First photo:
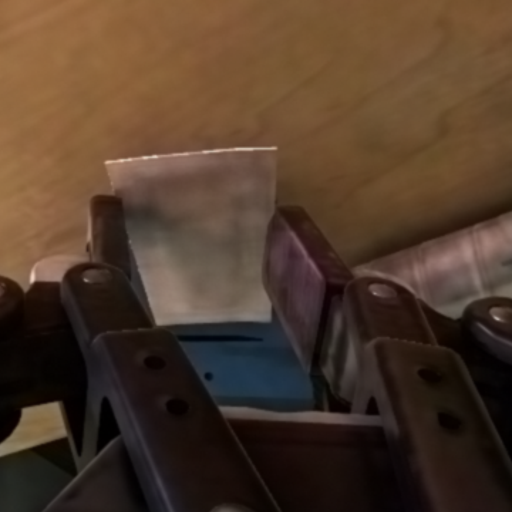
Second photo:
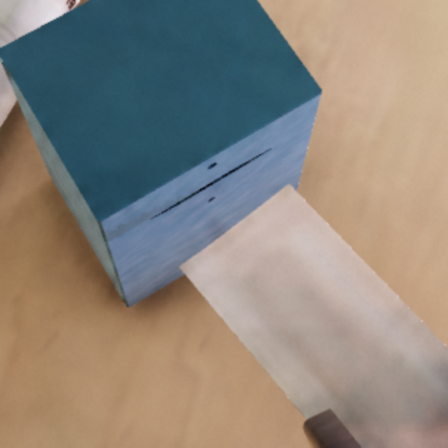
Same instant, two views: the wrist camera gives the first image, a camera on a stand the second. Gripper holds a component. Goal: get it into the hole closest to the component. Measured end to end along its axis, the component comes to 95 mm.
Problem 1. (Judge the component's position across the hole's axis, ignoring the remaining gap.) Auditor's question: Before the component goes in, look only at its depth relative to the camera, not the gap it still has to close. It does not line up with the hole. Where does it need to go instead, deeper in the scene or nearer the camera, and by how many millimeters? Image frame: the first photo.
Deeper in the scene, 3 mm

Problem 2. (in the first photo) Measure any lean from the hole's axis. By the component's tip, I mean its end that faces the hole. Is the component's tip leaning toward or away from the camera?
It's leaning away from the camera.

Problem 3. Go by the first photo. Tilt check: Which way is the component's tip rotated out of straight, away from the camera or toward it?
The tip is rotated 14° away from the camera.

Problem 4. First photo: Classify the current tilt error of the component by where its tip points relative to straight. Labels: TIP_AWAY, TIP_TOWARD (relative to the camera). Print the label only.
TIP_AWAY

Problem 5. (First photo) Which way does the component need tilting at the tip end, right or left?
Left

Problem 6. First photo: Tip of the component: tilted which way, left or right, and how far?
5° to the right

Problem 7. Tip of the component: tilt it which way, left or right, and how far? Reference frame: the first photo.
5° to the left

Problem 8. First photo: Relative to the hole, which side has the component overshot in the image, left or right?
Right
